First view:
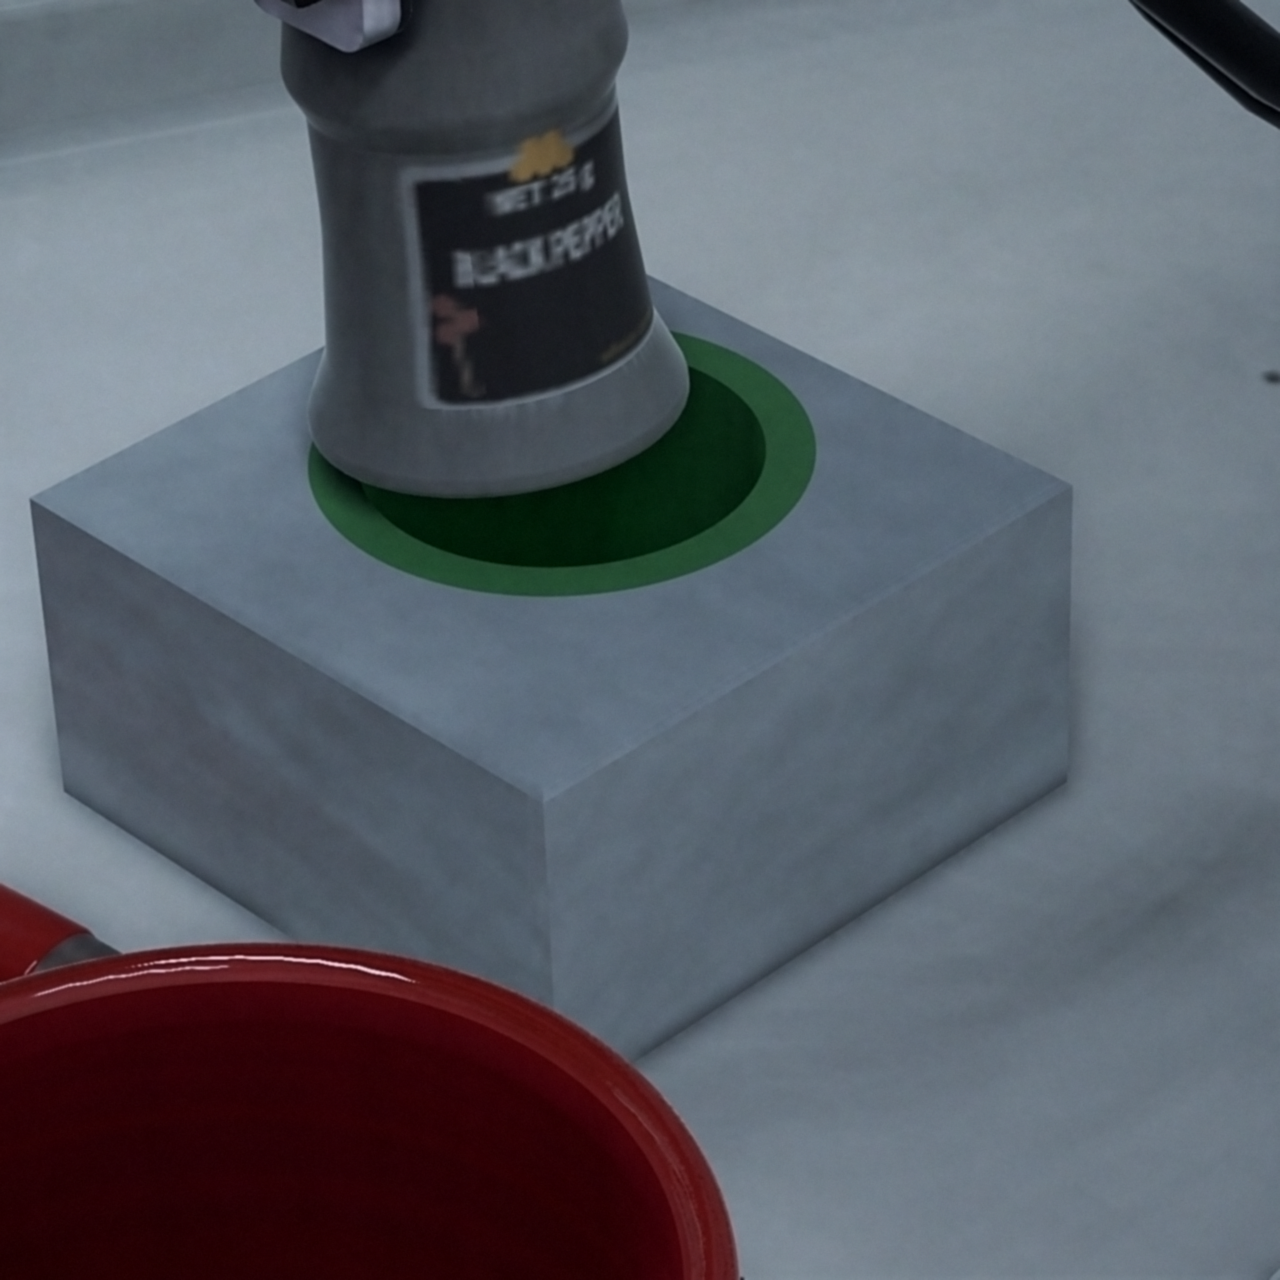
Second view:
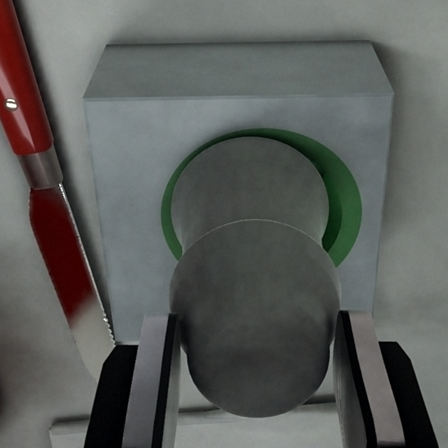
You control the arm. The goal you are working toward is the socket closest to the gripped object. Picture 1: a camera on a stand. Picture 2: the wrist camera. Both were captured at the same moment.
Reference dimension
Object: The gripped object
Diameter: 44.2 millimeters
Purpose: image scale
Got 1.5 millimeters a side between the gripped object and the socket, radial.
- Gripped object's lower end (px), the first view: (499, 408)
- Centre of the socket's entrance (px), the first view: (561, 453)
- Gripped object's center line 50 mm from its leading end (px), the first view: (449, 10)
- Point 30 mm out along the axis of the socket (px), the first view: (551, 229)
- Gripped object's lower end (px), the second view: (249, 208)
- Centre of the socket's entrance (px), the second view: (261, 218)
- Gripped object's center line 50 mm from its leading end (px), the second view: (255, 309)
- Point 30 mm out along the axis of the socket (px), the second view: (265, 282)
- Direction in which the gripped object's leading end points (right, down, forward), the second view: [-0.02, -0.40, 0.91]
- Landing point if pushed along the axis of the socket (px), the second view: (249, 199)
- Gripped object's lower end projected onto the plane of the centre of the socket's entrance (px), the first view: (501, 444)
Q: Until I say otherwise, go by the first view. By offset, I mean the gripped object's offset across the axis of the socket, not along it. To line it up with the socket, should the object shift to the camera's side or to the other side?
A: the camera's side
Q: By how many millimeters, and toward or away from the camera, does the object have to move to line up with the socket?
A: 2.6 mm toward the camera.
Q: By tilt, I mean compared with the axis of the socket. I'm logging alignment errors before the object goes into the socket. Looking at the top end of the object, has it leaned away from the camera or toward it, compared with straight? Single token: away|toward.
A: away
